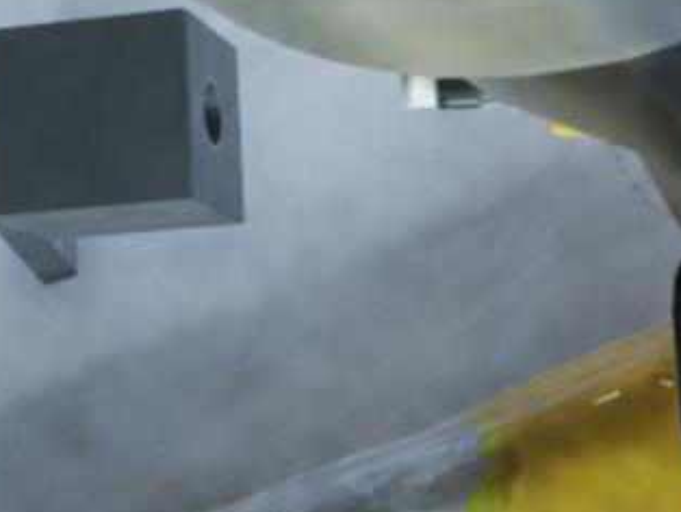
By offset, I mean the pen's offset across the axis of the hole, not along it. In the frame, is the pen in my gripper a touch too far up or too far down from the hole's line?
up
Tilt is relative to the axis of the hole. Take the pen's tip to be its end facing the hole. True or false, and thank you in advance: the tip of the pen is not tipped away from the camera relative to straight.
True
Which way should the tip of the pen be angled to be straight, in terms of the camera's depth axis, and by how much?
Away from the camera, 5°
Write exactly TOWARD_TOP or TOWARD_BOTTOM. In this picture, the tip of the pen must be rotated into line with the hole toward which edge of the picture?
TOWARD_BOTTOM
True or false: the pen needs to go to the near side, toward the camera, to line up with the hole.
False
